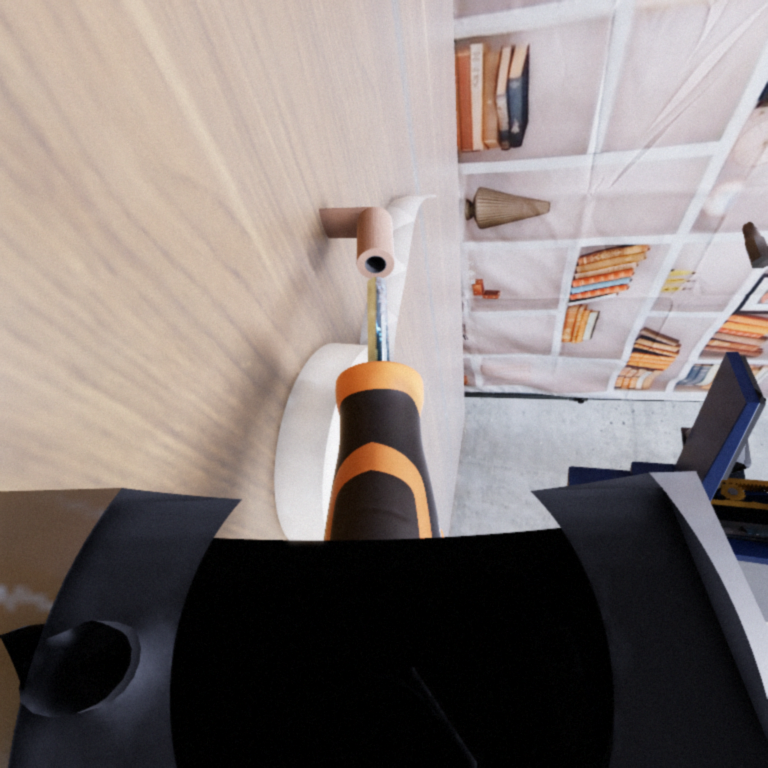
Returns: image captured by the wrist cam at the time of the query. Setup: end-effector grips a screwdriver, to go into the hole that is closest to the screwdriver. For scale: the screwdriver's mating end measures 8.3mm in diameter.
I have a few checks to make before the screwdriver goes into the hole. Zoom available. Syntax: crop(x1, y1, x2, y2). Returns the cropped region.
crop(310, 220, 410, 320)
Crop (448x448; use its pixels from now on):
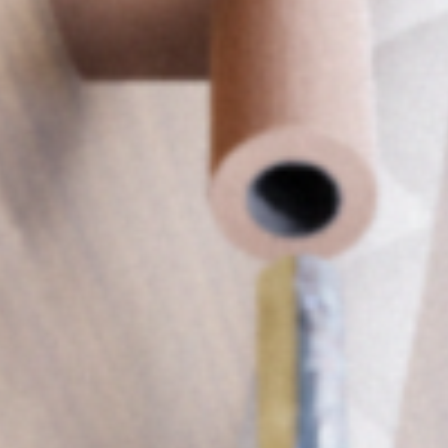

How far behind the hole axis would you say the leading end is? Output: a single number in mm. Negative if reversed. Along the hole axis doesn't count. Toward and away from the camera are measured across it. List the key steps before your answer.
Leading end at (299, 284), hole at (294, 200)
Gap along the axis ≈ 11.5 mm
Pushed straight in, it lands at (297, 204)
Its miss has a component of 4.5 px away from the viewer
Scale that way ≈ 8.06 px/mm
Offset = 4.5 / 8.06 = 0.6 mm
Answer: 0.6

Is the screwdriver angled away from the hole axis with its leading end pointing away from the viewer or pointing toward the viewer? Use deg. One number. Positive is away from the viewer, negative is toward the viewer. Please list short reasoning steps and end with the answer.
If it were straight, the screwdriver would be seen about 42° from end-on
It's seen about 46° from end-on
Its rear end leans 46 - 42 = 4° away from the viewer, so its leading end points toward the viewer
Answer: -4
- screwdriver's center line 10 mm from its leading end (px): (301, 363)
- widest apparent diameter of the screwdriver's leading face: 86 px
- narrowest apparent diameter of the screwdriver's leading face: 61 px
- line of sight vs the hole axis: 39 deg
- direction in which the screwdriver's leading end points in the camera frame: [-0.03, -0.87, 0.49]
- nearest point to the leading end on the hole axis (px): (295, 279)
